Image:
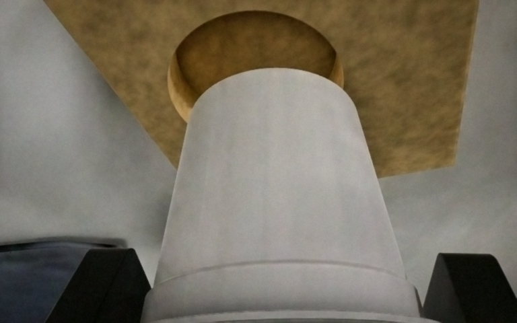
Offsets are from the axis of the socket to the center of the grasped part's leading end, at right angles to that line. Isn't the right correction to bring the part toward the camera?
No

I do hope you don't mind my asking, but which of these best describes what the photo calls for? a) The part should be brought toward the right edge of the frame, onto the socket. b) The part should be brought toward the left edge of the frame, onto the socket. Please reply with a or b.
b

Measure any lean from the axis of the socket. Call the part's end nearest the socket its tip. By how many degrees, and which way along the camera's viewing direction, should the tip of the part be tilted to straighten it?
6° away from the camera

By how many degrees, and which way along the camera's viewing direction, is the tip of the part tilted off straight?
6° toward the camera

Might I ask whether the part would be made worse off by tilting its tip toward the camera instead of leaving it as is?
Yes
